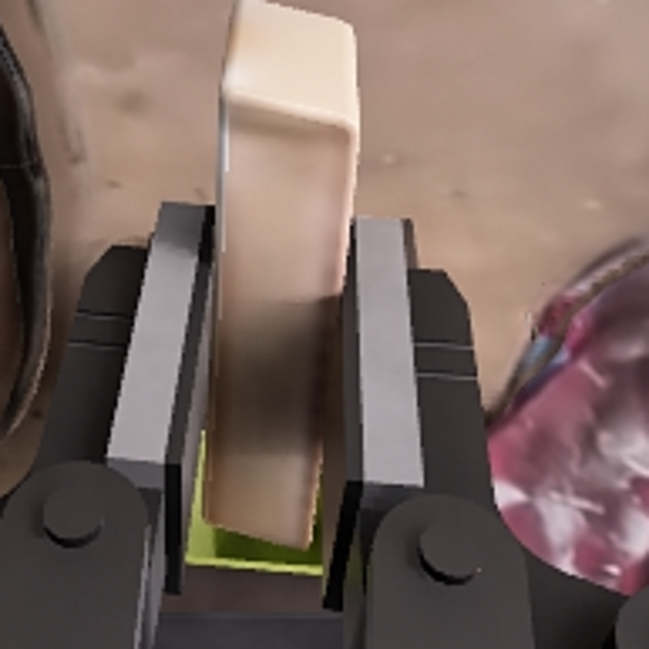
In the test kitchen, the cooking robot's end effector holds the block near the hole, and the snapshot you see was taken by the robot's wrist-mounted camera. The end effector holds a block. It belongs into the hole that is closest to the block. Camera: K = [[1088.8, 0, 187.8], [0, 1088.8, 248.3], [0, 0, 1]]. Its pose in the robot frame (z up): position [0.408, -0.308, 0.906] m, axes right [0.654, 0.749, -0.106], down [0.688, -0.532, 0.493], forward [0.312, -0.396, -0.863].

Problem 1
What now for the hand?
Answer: Tilt the block's back end 8° left and 11° farther from the camera, pivoting on its leading end. Shift the block 0.2 cm farther from the camera. Then guide it straight in.
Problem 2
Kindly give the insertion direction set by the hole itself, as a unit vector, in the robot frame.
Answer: [0.82, -0.57, 0.00]
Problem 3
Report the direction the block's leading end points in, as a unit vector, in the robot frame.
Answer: [0.71, -0.68, -0.17]
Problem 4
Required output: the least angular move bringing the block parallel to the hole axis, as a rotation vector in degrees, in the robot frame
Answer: [-5, -8, 9]
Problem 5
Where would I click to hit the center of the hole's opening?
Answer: (258, 495)
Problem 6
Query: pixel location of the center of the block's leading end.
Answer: (260, 488)
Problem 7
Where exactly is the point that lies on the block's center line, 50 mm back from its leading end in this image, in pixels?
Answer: (291, 190)
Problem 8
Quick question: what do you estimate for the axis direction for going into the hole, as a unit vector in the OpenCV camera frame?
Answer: [0.12, 0.87, 0.48]
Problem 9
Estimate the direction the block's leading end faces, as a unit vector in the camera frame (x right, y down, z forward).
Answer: [-0.02, 0.77, 0.64]
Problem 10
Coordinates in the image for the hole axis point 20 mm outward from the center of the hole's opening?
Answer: (245, 378)
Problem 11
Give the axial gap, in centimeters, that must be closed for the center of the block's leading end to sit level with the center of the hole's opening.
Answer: 0.3 cm
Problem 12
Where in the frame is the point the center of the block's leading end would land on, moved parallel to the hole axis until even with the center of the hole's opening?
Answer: (262, 505)
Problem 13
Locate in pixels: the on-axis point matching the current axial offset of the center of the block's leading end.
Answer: (256, 478)
